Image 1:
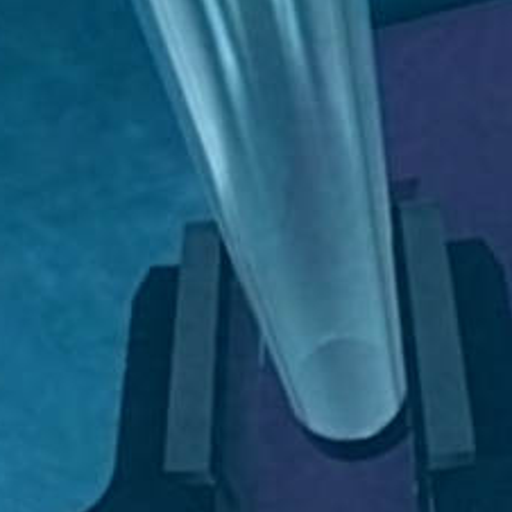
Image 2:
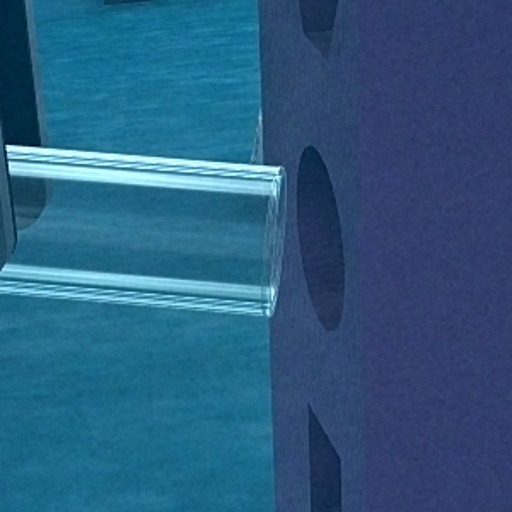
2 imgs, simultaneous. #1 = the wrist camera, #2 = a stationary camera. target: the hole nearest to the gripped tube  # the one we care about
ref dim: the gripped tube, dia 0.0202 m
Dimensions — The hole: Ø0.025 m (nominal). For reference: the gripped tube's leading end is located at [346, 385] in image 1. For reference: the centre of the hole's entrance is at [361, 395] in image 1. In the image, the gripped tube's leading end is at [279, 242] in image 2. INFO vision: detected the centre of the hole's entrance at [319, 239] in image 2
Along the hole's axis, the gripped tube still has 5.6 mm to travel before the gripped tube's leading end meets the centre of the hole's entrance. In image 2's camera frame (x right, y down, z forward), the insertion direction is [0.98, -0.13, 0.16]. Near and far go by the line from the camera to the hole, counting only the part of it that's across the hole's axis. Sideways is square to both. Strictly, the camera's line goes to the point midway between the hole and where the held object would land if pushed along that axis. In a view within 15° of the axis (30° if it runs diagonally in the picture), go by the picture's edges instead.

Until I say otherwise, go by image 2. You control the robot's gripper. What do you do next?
Swing the gripped tube's tail end 12° toward the bottom of the picture and 16° toward the viewer, pivoting on its leading end. Then guide it straight in.
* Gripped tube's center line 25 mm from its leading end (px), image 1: [333, 331]
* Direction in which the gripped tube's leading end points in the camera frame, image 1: [0.12, 0.63, 0.76]
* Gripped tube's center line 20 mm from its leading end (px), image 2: [129, 230]
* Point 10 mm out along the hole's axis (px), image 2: [246, 248]
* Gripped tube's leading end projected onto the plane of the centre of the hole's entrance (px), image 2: [320, 237]
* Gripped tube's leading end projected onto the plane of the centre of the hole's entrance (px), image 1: [359, 398]

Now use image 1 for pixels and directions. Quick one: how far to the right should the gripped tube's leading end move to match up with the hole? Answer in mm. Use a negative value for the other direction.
0.6
